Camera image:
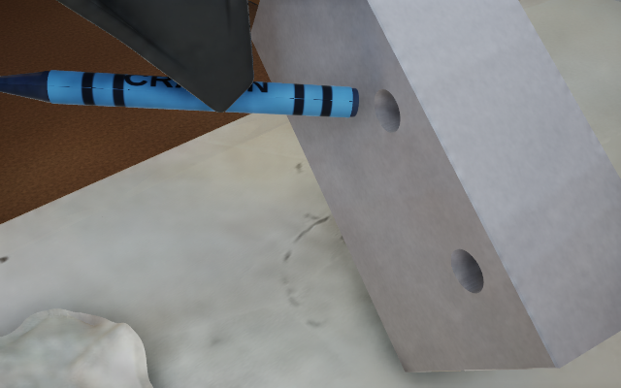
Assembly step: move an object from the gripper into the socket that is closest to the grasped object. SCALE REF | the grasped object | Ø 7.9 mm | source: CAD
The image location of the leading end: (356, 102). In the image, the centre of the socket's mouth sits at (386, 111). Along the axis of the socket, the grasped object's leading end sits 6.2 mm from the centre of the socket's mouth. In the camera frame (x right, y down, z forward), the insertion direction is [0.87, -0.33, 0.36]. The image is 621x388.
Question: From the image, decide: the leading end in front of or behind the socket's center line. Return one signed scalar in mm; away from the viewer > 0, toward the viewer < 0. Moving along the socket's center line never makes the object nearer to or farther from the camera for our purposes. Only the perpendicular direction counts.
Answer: 2.8

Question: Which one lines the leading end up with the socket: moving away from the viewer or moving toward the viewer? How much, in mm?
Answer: Toward, 2.8 mm

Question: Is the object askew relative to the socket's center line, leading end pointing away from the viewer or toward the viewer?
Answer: Toward

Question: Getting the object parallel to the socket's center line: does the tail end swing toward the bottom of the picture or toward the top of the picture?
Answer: Down

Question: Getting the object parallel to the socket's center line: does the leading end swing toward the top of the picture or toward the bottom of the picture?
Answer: Up

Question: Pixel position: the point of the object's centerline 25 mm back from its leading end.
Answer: (258, 97)

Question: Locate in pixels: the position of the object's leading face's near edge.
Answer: (359, 100)

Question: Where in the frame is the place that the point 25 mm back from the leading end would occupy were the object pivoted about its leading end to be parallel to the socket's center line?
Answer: (268, 130)

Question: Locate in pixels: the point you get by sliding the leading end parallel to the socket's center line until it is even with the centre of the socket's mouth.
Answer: (376, 96)

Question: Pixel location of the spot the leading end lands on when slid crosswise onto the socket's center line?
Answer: (366, 117)
